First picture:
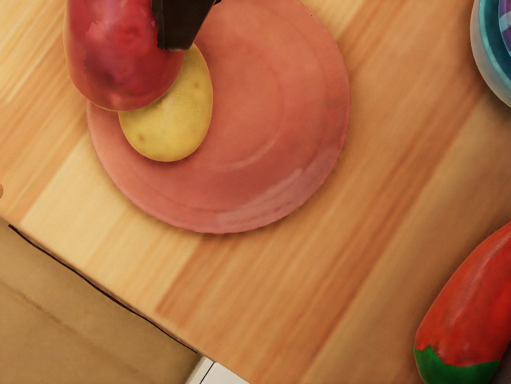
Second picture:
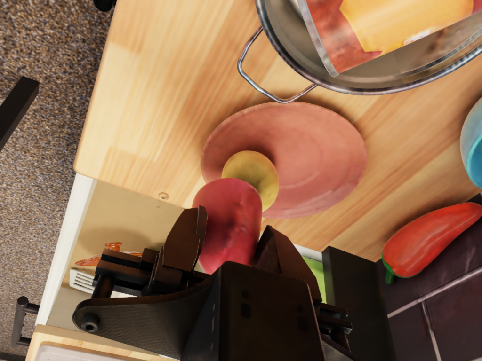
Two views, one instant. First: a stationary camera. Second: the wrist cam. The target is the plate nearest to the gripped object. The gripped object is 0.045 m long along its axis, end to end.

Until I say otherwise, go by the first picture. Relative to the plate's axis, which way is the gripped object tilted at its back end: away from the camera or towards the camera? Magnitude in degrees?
9 degrees away

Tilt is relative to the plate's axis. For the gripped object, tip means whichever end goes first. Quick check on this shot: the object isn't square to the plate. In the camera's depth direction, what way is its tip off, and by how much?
Toward the camera, 9°

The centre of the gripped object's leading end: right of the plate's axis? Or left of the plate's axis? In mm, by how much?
28 mm left

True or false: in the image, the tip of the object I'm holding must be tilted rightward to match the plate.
True

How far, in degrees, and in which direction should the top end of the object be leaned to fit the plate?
5° to the left

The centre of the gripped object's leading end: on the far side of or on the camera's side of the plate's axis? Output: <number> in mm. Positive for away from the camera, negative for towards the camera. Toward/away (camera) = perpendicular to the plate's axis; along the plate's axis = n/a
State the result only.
12

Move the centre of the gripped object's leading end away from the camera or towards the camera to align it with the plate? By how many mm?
12 mm towards
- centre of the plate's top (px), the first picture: (219, 101)
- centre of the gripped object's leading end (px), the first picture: (128, 56)
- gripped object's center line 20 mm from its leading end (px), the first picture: (123, 24)
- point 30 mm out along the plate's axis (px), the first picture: (218, 78)
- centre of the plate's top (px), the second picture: (282, 166)
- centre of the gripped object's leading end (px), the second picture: (228, 206)
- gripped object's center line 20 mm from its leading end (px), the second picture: (226, 233)
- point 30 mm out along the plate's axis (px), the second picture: (283, 205)
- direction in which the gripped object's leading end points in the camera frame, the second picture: [0.02, -0.61, 0.79]
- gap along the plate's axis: 34 mm
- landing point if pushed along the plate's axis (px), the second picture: (232, 162)
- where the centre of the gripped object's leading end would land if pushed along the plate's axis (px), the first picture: (139, 86)

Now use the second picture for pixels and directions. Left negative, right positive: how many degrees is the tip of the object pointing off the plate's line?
-2°

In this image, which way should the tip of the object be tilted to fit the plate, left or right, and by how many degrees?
Right, 2 degrees
